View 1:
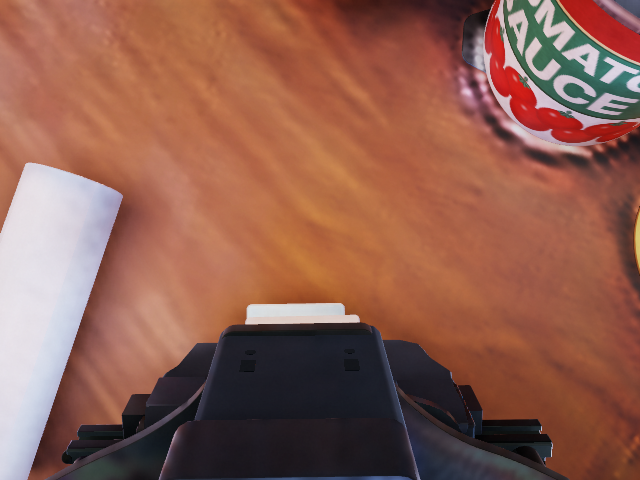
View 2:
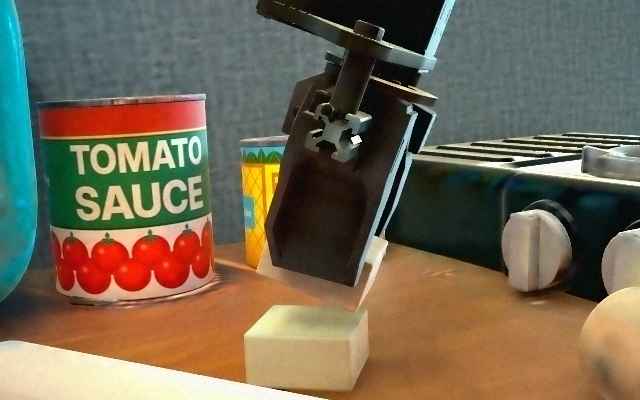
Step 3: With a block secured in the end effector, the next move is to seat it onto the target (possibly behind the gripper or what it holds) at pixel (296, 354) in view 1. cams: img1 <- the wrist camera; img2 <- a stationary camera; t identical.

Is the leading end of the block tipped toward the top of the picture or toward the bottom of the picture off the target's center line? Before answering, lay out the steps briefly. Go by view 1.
Leading end at (303, 364)
10 mm back along its center line: (303, 380)
If it were straight, that would be at (303, 366)
The difference has a component of 14.0 px toward the bottom of the picture
At about 3.81 px/mm, that's 14.0 / 3.81 = 3.7 mm
Its back end leans asin(3.7 / 10) = 22° that way, so its leading end points toward the top of the picture
So: Up
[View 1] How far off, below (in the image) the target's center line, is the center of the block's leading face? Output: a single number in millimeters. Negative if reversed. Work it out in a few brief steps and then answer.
Leading end at (303, 364), target at (296, 354)
Gap along the axis ≈ 11.4 mm
Pushed straight on, it lands at (303, 362)
Its miss has a component of 8.7 px toward the bottom of the picture
Scale that way ≈ 3.41 px/mm
Offset = 8.7 / 3.41 = 2.6 mm
So: 2.6
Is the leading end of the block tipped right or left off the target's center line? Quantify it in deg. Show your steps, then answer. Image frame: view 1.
Leading end at (303, 364)
10 mm back along its center line: (303, 380)
If it were straight, that would be at (303, 366)
The difference has a component of 0.3 px right
At about 3.75 px/mm, that's 0.3 / 3.75 = 0.1 mm
Its back end leans asin(0.1 / 10) = 1° that way, so its leading end points left
So: 1° left
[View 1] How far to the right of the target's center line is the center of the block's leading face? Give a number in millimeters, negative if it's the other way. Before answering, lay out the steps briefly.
Leading end at (303, 364), target at (296, 354)
Gap along the axis ≈ 11.4 mm
Pushed straight on, it lands at (303, 362)
Its miss has a component of 8.0 px right
Scale that way ≈ 3.36 px/mm
Offset = 8.0 / 3.36 = 2.4 mm
So: 2.4
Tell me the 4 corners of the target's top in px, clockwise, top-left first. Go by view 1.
(246, 303), (345, 302), (346, 405), (245, 406)
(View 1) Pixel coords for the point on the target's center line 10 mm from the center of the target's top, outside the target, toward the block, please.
(295, 355)
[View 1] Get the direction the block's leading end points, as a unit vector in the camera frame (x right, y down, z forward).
[-0.02, -0.24, 0.97]
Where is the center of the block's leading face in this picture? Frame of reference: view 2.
(316, 279)
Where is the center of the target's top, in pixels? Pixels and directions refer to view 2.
(308, 319)
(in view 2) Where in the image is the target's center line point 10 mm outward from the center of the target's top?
(306, 286)
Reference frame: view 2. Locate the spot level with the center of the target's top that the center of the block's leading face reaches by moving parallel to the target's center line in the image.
(318, 317)
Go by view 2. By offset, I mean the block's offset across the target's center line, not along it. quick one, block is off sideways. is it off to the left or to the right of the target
to the right
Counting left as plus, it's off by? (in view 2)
-3.1 mm
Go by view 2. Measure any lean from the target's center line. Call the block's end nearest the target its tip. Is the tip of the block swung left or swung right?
It's swung left.
